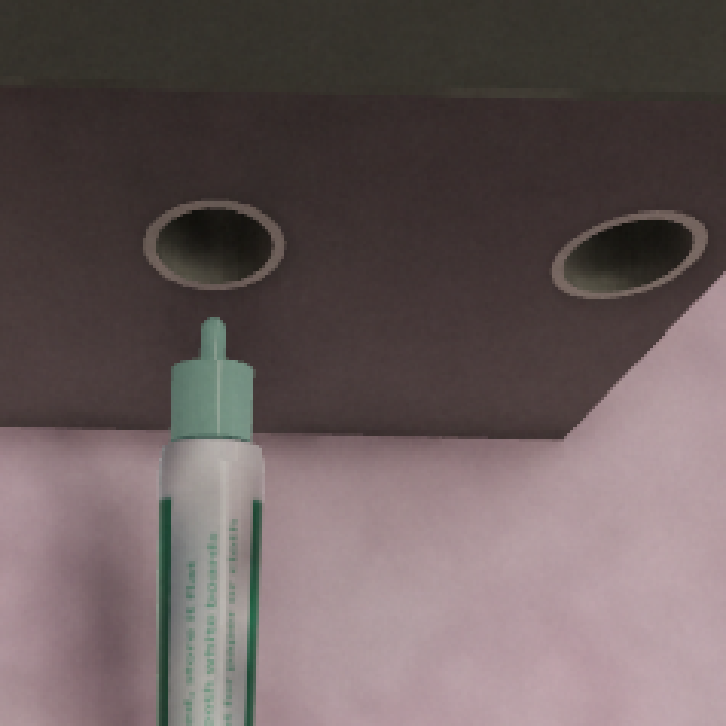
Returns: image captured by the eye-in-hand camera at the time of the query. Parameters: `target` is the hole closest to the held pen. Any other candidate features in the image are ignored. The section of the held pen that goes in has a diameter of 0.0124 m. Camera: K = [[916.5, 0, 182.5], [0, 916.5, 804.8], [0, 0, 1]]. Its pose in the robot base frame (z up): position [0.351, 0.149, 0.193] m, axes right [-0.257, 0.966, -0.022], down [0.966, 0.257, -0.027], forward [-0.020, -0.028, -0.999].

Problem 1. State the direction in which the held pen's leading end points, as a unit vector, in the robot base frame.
[-0.95, -0.23, 0.22]
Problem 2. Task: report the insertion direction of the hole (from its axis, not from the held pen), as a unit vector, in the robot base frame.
[-0.97, -0.23, 0.00]
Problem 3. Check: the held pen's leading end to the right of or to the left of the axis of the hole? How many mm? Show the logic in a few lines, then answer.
Leading end at (213, 317), hole at (214, 248)
Gap along the axis ≈ 6.9 mm
Pushed straight in, it lands at (215, 272)
Its miss has a component of 1.5 px right
Scale that way ≈ 6.8 px/mm
Offset = 1.5 / 6.8 = 0.2 mm
Final answer: right, 0.2 mm
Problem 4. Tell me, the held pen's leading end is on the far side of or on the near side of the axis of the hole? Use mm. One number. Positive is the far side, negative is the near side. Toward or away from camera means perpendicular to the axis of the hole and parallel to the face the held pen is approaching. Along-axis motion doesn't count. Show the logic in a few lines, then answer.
Leading end at (213, 317), hole at (214, 248)
Gap along the axis ≈ 6.9 mm
Pushed straight in, it lands at (215, 272)
Its miss has a component of 24.2 px to the far side
Scale that way ≈ 4.22 px/mm
Offset = 24.2 / 4.22 = 5.7 mm
Final answer: 5.7
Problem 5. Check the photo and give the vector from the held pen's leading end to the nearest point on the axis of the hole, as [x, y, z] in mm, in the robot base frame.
[0.0, -0.2, 5.7]
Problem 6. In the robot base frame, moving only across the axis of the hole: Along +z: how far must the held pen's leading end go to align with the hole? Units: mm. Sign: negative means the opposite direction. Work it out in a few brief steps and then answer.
Move right ≈ -0.2 mm, along [-0.23, 0.97, 0.00]
Move to the far side ≈ -5.7 mm, along [0.00, 0.00, -1.00]
z: -0.2 × 0.0 + -5.7 × -1.0 = 5.7 mm
Final answer: 5.7
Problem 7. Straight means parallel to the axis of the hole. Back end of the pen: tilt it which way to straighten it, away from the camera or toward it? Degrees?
Toward the camera, 13°
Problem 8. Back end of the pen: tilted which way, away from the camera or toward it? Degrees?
Away from the camera, 13°
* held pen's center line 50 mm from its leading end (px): (205, 655)
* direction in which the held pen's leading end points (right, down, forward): [0.02, -0.98, -0.19]
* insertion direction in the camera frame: [0.03, -1.00, 0.03]
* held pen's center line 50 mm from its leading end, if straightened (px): (204, 649)
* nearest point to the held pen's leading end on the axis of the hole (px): (212, 295)
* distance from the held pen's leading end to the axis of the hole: 5.7 mm
